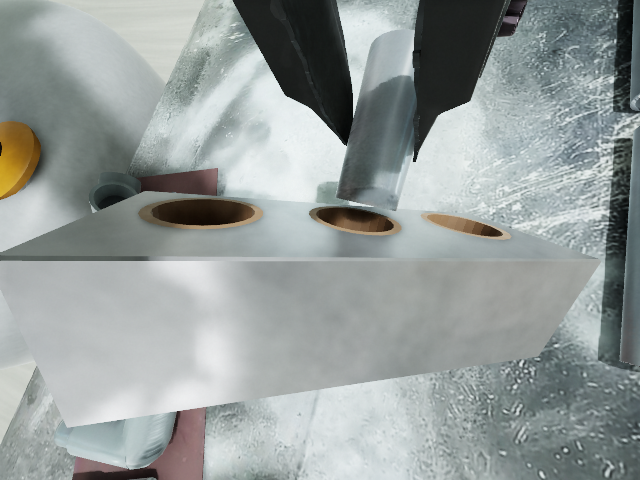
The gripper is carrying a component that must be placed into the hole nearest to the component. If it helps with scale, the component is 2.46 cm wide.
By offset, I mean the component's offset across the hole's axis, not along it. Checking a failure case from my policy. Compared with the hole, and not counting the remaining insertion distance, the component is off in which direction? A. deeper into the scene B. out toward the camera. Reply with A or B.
A
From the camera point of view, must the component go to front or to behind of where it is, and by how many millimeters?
To front, 13.3 mm
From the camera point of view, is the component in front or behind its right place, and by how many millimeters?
Behind, 13.3 mm
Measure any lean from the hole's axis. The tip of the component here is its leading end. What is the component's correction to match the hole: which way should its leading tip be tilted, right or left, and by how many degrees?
Right, 3 degrees
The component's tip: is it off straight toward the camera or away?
Toward, by 10°.
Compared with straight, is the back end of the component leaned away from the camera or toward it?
Away from the camera
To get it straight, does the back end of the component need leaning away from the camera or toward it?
Toward the camera
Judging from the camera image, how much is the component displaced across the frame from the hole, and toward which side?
2.8 mm toward the right
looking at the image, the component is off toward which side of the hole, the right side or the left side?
the right side
